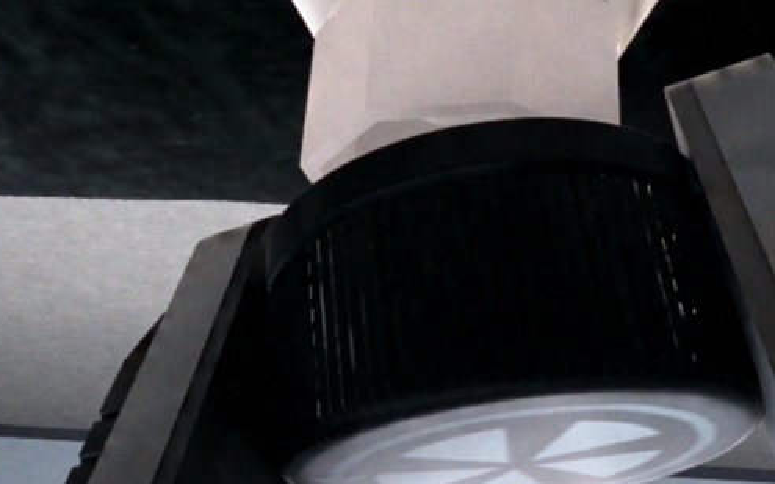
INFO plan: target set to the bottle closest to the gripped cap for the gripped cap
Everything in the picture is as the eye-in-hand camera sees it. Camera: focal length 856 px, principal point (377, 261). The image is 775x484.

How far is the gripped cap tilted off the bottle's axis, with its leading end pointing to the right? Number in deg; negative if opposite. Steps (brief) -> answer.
Leading end at (482, 247)
10 mm back along its center line: (503, 375)
If it were straight, that would be at (478, 379)
The difference has a component of 24.6 px to the right
At about 14.67 px/mm, that's 24.6 / 14.67 = 1.7 mm
Its tail end leans asin(1.7 / 10) = 10° that way, so its leading end points to the left
=> -10
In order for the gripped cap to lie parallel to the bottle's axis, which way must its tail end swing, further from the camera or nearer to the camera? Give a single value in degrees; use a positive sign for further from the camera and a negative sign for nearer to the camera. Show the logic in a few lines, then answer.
If it were straight, the gripped cap would be seen about 67° from end-on
It's seen about 63° from end-on
Its tail end leans 67 - 63 = 4° nearer to the camera, so its leading end points further from the camera
=> +4
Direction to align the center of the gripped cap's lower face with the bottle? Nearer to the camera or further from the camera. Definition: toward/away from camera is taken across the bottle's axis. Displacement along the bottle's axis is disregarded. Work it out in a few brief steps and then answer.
Leading end at (482, 247), bottle at (462, 187)
Gap along the axis ≈ 6.3 mm
Pushed straight on, it lands at (484, 171)
Its miss has a component of 16.7 px nearer to the camera
Scale that way ≈ 6.0 px/mm
Offset = 16.7 / 6.0 = 2.8 mm
=> further
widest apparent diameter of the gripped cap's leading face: 443 px
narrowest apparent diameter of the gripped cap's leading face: 206 px
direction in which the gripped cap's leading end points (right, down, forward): [-0.09, -0.89, 0.46]
